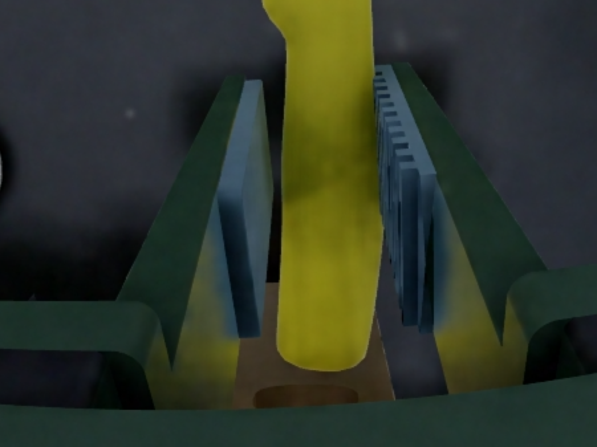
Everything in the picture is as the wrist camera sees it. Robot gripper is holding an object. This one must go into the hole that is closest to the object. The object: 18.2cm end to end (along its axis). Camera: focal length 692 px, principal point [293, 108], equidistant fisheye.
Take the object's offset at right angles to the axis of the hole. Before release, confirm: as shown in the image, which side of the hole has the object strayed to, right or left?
Right
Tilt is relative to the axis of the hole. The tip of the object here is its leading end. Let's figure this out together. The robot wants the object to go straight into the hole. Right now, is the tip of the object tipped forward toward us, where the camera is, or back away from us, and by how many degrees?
Back away from us, 14 degrees.
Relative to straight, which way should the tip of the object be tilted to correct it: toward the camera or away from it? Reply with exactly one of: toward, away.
toward
